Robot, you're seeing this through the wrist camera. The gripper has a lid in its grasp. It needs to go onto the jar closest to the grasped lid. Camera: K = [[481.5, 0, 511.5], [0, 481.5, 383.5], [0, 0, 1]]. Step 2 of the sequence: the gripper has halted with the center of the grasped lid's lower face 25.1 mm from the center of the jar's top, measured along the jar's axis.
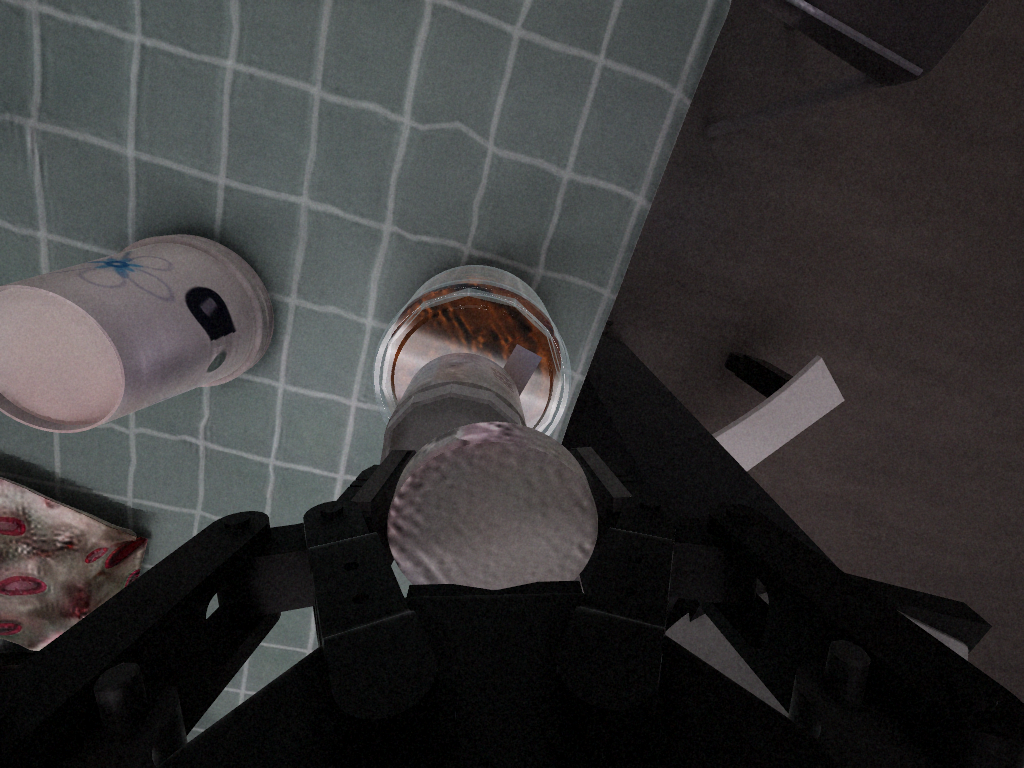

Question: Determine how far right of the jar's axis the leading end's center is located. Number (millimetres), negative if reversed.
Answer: 12.1
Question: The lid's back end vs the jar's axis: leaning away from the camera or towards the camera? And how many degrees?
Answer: Away, 1°
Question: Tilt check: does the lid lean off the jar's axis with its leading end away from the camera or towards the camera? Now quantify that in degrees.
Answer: Towards, 1°
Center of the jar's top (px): (455, 462)
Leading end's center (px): (493, 509)
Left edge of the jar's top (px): (379, 458)
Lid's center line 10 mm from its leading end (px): (493, 533)
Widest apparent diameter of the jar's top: 149 px
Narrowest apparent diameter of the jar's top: 129 px
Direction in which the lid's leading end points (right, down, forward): [-0.04, -0.37, 0.93]
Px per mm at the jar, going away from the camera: 2.7
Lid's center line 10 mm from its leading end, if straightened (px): (493, 532)
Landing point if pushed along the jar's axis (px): (492, 463)
